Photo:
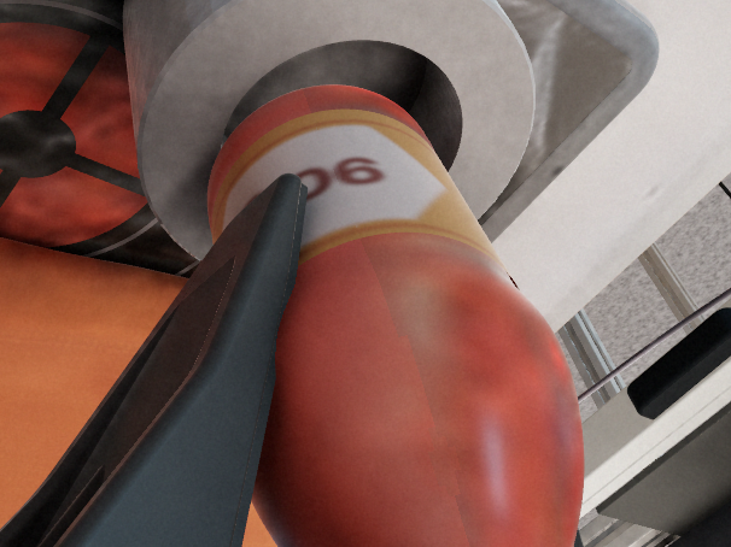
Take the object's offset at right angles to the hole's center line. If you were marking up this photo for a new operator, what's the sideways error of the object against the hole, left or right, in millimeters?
Left, 5.0 mm
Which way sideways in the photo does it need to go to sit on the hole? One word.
right
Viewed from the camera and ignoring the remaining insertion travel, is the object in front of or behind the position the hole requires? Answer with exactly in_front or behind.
behind
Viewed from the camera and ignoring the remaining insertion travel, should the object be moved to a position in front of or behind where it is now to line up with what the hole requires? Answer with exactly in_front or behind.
in_front
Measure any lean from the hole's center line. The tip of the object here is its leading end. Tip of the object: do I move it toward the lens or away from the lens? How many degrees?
Toward the lens, 13°
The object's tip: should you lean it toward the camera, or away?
toward
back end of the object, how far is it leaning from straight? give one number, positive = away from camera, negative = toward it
-13°
